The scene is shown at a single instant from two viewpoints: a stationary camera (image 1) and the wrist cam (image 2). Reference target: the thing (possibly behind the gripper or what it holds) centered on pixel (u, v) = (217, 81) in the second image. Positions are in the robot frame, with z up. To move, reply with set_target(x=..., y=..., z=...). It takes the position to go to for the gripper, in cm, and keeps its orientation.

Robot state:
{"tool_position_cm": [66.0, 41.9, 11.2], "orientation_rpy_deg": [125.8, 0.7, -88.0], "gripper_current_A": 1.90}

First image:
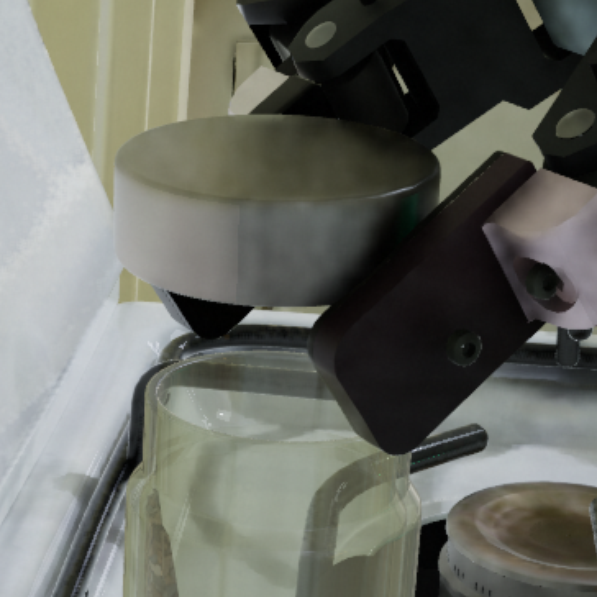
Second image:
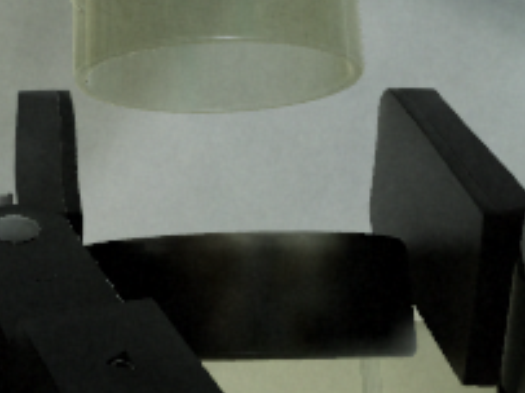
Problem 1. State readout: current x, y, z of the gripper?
[66.0, 41.9, 11.2]

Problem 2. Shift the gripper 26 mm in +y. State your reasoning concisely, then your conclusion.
Now at [66.0, 41.9, 11.2]
Move by [0.0, 2.6, 0.0]
x: 66.0 + 0.0 = 66.0
y: 41.9 + 2.6 = 44.5
z: 11.2 + 0.0 = 11.2
Answer: set_target(x=66.0, y=44.5, z=11.2)
